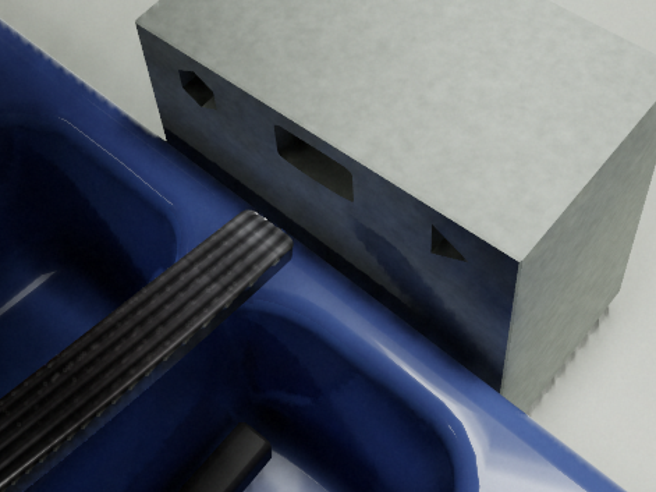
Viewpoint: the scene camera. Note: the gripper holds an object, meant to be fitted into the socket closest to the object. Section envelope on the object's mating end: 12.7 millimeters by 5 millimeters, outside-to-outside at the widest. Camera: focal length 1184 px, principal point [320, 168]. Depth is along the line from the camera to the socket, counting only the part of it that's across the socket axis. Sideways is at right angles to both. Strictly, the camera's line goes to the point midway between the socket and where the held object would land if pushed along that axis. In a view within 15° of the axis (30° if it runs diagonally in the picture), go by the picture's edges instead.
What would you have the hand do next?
Tilt the object's back end 5 deg to the right and 7 deg further from the camera, pivoting on its leading end. Move the object 3 mm to the left. Then slide it straight in.
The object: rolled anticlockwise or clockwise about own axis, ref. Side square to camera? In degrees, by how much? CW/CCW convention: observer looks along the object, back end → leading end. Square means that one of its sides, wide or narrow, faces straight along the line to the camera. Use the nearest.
28 deg anticlockwise
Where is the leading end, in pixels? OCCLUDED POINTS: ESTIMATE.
[271, 231]
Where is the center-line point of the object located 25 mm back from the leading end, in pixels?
[167, 317]
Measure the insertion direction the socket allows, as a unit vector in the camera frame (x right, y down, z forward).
[0.64, -0.64, 0.43]
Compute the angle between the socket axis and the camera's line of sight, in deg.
65
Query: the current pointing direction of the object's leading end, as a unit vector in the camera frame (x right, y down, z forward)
[0.66, -0.53, 0.53]
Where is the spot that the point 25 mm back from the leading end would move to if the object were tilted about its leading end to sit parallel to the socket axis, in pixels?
[172, 331]
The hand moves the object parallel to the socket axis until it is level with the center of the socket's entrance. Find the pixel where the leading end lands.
[326, 175]
